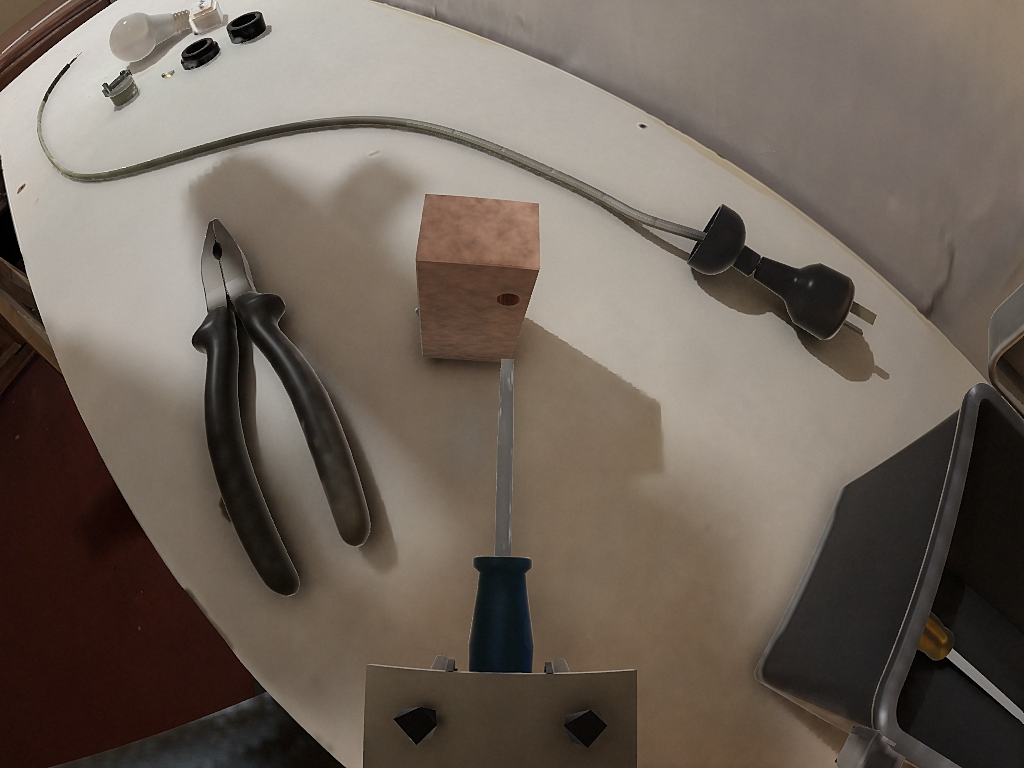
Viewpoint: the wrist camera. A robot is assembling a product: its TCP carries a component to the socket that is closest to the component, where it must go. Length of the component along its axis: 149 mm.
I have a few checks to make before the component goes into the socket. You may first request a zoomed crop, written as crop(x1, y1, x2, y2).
crop(330, 210, 570, 450)
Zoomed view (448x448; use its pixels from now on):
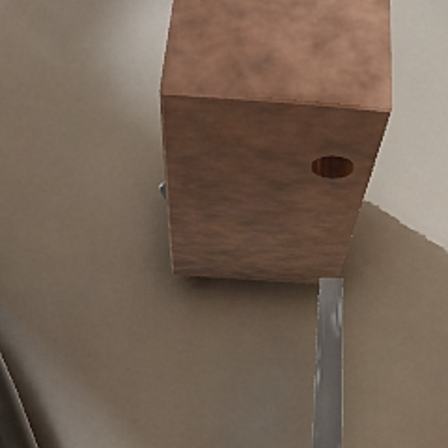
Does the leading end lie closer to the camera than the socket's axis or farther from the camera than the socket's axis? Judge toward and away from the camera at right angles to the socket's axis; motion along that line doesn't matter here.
closer
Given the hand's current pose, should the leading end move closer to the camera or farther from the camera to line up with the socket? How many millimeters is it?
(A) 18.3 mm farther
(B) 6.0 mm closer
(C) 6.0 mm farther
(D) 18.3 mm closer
C
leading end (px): (331, 278)
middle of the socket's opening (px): (332, 167)
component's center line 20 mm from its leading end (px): (328, 383)
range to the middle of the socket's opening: 18.8 cm
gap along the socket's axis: 27.5 mm
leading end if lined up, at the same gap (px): (329, 291)
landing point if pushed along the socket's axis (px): (333, 151)
